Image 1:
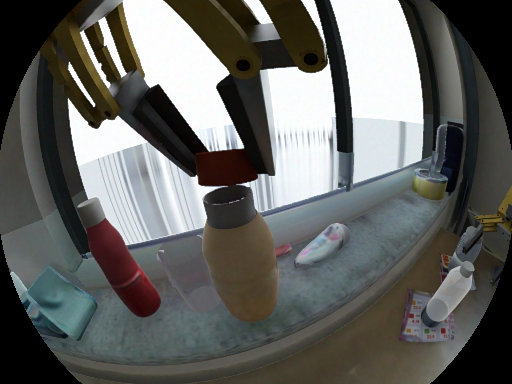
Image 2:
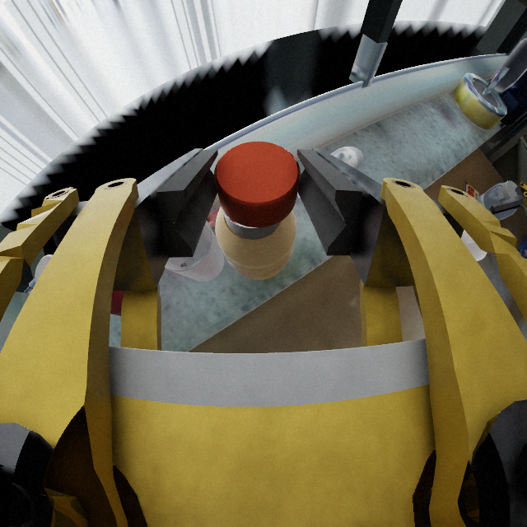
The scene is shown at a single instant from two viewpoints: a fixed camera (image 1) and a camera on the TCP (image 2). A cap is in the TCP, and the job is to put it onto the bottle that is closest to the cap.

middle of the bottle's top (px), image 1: (227, 193)
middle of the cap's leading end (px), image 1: (228, 180)
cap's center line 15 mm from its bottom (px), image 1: (225, 157)
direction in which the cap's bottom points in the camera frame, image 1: [0.07, 0.97, 0.24]
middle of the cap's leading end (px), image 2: (257, 193)
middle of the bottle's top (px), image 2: (252, 199)
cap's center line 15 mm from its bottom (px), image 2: (257, 175)
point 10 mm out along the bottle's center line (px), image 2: (251, 191)
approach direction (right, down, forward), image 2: [0.01, 0.20, 0.98]
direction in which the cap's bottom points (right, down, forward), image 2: [0.00, 0.33, 0.94]
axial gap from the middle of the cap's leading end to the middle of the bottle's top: 11 mm
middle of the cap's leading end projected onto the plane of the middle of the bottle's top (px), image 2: (258, 202)
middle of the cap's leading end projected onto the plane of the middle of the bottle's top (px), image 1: (230, 194)
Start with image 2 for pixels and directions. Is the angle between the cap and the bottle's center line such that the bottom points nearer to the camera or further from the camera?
nearer
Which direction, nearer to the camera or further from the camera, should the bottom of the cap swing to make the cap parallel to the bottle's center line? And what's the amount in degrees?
8 degrees further
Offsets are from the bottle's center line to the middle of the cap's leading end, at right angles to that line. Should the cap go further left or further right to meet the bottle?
left
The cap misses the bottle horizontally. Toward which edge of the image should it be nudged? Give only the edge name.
left
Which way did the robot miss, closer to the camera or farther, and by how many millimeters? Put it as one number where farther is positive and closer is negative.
-2 mm
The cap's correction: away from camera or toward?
Away from the camera.
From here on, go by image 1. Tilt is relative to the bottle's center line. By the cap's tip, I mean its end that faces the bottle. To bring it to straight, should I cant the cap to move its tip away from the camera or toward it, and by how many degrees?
Tip away from the camera, 7°
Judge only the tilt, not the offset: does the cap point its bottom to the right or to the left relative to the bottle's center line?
left
